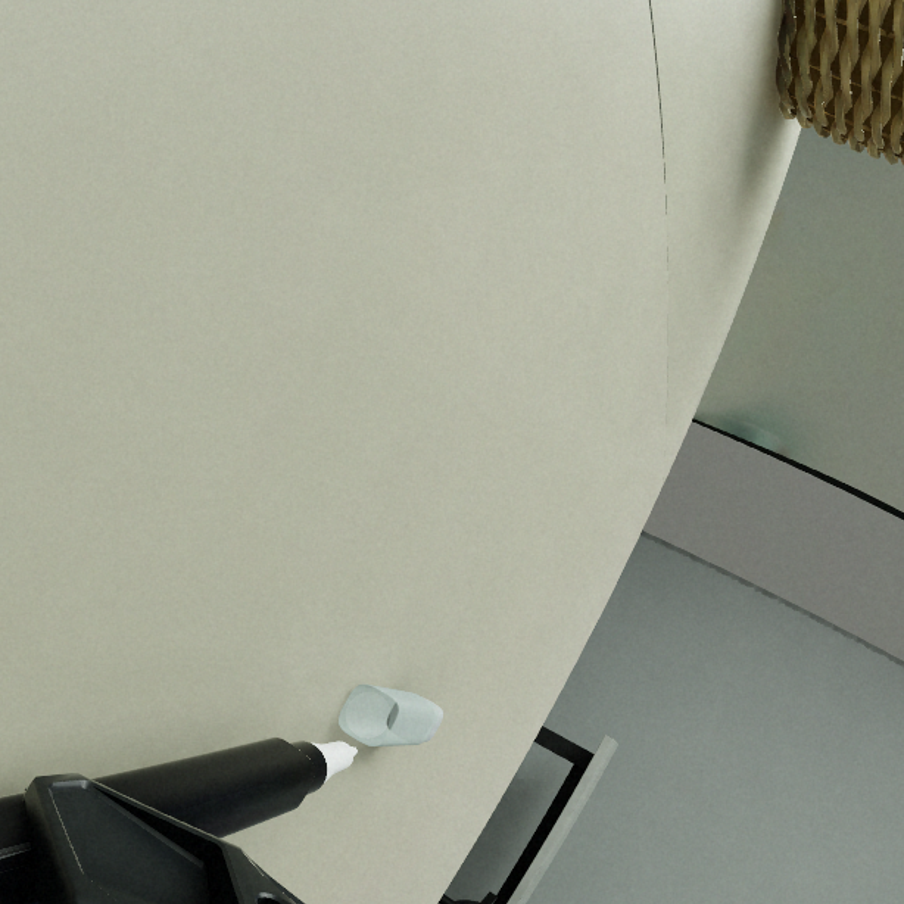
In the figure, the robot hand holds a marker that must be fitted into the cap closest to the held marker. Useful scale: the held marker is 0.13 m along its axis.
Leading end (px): (355, 750)
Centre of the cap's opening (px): (367, 715)
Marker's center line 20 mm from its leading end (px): (294, 770)
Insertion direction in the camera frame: [0.41, 0.18, 0.89]
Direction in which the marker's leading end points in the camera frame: [0.49, 0.04, 0.87]
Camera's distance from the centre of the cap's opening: 14.7 cm
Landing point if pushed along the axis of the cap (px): (375, 749)
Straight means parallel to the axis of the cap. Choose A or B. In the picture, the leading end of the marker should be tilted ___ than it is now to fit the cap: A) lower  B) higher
A
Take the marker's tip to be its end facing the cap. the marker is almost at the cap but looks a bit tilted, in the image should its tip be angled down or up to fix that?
its tip should be angled down.
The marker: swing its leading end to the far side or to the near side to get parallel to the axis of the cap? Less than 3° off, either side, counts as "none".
Far side
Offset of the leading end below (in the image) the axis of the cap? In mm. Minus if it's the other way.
+6.4
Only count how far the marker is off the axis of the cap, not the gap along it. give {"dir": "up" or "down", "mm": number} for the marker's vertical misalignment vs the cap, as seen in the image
{"dir": "down", "mm": 6.4}
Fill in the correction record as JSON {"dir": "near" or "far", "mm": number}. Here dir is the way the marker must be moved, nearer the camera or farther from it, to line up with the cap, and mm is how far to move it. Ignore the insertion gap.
{"dir": "far", "mm": 1.7}
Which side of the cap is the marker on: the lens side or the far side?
the lens side
